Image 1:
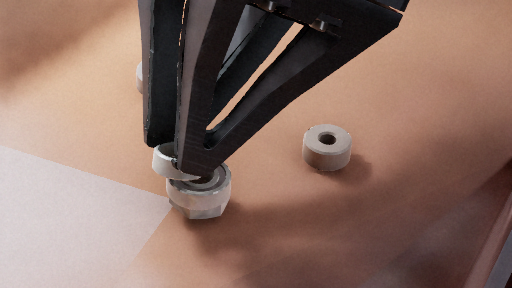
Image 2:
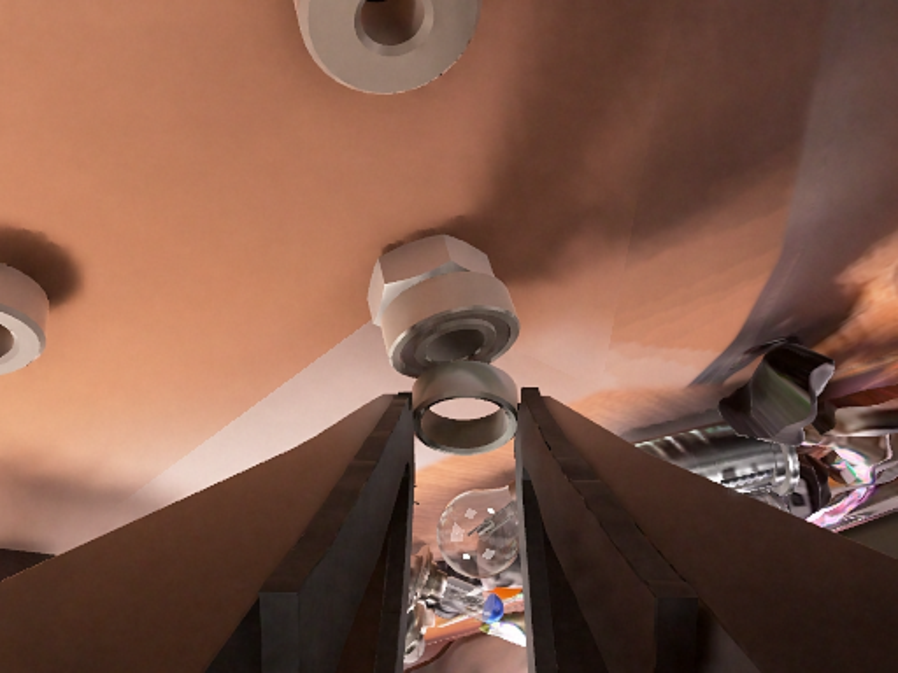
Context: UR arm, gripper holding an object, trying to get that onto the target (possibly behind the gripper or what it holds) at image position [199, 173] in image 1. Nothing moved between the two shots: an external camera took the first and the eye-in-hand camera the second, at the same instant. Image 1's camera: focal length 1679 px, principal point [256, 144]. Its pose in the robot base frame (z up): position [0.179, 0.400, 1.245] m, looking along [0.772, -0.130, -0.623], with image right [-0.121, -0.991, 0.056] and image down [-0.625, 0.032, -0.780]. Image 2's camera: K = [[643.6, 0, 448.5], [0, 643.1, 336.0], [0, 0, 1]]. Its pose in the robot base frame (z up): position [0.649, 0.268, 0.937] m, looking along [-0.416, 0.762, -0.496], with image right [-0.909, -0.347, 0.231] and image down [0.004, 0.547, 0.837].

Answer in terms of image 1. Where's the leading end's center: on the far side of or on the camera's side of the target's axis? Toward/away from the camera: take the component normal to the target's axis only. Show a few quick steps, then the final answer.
Image 1: leading end at [178, 170], target at [199, 173]
Image 2: leading end at [464, 392], target at [455, 347]
Let g be the gap along the axis, d the offset away from image 1's camera, and s the offset to the right in image 1
s ≈ -6.9 mm
In image 1 it looks 0.6 mm out along the axis: 0.77 g + 0.64 d + 0.01 s = 0.6
In image 2 it looks 7.5 mm out along the axis: 0.88 g - 0.28 d - 0.39 s = 7.5
Solving: g = 4.2 mm, d = -4.0 mm
Answer: camera's side
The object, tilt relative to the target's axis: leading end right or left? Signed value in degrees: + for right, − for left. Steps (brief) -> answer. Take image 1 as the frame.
Leading end at [178, 170]
10 mm back along its center line: [182, 142]
If it were straight, that would be at [179, 147]
The difference has a component of 2.6 px right
At about 3.07 px/mm, that's 2.6 / 3.07 = 0.8 mm
Its tail end leans asin(0.8 / 10) = 5° that way, so its leading end points left
Answer: -5
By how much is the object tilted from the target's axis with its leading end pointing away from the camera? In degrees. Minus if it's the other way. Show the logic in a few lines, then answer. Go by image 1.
If it were straight, the object would be seen about 50° from end-on
It's seen about 68° from end-on
Its tail end leans 68 - 50 = 18° away from the camera, so its leading end points towards the camera
Answer: -18
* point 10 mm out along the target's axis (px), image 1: [200, 149]
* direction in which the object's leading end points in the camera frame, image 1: [-0.14, 0.93, 0.35]
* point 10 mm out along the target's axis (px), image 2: [471, 403]
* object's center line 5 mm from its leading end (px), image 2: [464, 417]
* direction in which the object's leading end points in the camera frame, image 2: [0.00, -0.73, 0.68]
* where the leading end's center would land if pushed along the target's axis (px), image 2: [458, 370]
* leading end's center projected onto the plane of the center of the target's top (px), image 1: [178, 180]
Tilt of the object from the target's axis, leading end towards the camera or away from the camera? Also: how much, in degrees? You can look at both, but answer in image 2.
away, 14°
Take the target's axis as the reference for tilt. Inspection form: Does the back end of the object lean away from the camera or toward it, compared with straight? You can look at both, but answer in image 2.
The back end leans 14° toward the camera.
